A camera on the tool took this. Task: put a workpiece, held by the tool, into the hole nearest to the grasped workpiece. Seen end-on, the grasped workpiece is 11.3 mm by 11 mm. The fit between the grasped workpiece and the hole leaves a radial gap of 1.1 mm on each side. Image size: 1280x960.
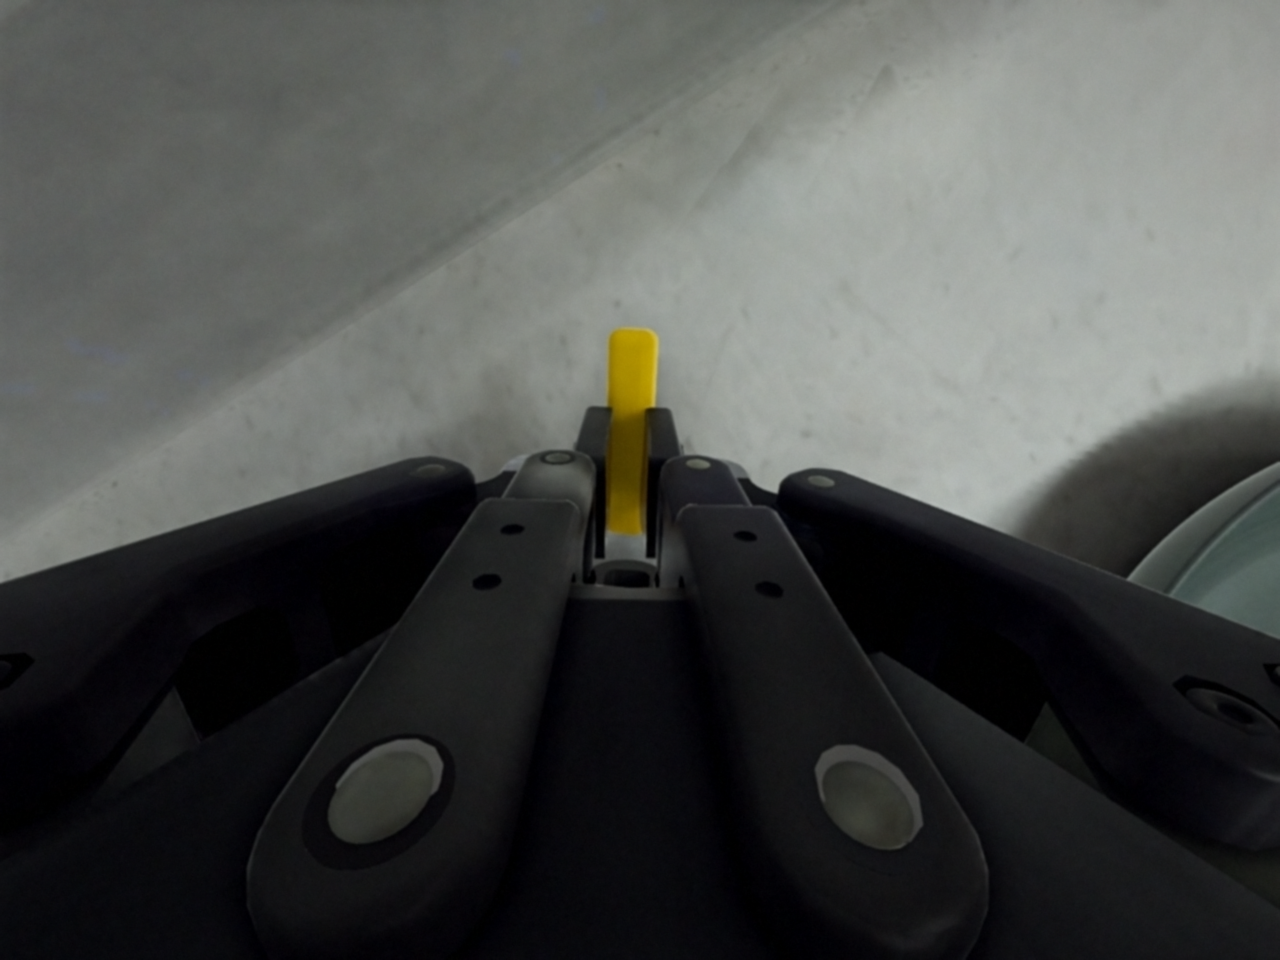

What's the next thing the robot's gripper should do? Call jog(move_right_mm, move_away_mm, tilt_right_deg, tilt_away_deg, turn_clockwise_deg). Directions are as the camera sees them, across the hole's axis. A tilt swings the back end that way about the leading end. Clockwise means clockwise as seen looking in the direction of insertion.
jog(0.4, -0.2, 0, 0, -8)

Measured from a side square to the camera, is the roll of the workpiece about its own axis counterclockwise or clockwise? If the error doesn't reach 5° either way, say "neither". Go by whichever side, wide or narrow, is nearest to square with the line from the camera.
clockwise

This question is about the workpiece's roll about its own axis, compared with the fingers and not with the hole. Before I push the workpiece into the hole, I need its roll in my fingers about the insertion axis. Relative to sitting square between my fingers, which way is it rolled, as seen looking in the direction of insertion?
Clockwise

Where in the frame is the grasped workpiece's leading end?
(626, 528)

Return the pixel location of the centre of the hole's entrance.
(626, 582)

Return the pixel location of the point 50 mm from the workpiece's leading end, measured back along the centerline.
(633, 340)

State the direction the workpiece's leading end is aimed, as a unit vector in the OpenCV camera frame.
[-0.04, 0.94, 0.34]

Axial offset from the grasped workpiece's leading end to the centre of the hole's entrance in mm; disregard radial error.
17 mm

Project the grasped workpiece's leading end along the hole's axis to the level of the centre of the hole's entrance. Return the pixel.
(625, 581)

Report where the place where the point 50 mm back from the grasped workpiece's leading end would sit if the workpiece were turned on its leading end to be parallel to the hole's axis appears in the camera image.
(633, 340)

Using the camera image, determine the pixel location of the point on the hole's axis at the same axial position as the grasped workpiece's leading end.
(628, 529)

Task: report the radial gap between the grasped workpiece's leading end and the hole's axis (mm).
0 mm

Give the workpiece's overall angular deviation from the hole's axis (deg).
0°
